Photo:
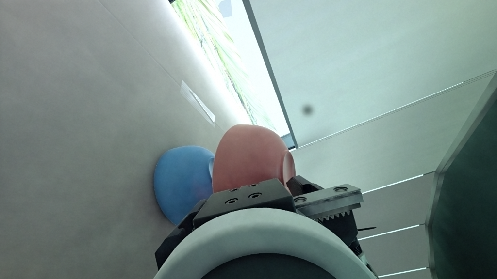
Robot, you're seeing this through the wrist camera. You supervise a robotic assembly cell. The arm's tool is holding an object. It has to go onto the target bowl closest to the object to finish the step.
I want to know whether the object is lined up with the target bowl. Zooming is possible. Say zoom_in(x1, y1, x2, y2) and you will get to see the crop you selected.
zoom_in(150, 109, 320, 279)
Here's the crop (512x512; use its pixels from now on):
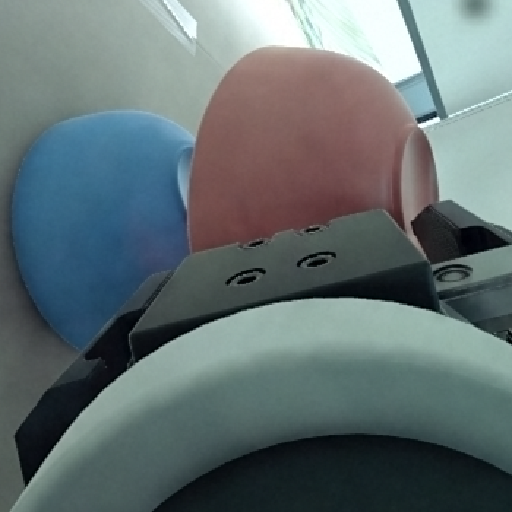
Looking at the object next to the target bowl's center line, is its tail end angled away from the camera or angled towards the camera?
towards
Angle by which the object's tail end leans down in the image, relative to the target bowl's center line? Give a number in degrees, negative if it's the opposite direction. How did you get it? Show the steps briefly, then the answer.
Leading end at (292, 193)
50 mm back along its center line: (401, 194)
If it were straight, that would be at (398, 152)
The difference has a component of 37.4 px down in the image
At about 2.52 px/mm, that's 37.4 / 2.52 = 14.8 mm
Its tail end leans asin(14.8 / 50) = 17° that way, so its leading end points up in the image
Answer: 17
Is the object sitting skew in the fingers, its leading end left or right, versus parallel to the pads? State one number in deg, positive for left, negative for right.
59
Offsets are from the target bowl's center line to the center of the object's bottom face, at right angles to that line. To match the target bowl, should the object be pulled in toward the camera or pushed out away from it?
Pushed out
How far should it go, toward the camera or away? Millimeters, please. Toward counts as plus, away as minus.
-26.9 mm
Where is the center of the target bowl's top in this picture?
(206, 191)
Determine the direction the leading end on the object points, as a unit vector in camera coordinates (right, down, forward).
[-0.86, 0.11, 0.50]
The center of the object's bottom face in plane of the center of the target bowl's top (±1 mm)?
no
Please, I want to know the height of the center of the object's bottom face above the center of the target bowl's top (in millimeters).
53.2 mm
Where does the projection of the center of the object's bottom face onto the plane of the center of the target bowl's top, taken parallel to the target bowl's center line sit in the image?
(191, 232)
